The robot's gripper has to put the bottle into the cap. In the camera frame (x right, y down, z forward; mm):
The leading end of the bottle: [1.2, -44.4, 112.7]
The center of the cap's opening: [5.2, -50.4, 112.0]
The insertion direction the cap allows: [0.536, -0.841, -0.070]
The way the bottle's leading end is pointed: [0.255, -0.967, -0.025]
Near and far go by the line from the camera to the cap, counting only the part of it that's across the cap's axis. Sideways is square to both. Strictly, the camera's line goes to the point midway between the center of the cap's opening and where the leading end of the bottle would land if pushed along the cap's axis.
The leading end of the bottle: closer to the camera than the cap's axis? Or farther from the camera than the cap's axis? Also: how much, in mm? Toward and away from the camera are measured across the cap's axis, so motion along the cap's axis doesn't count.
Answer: farther, 0.2 mm
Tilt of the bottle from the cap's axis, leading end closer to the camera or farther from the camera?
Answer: farther
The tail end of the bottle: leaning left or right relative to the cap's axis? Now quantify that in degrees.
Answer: right, 17°
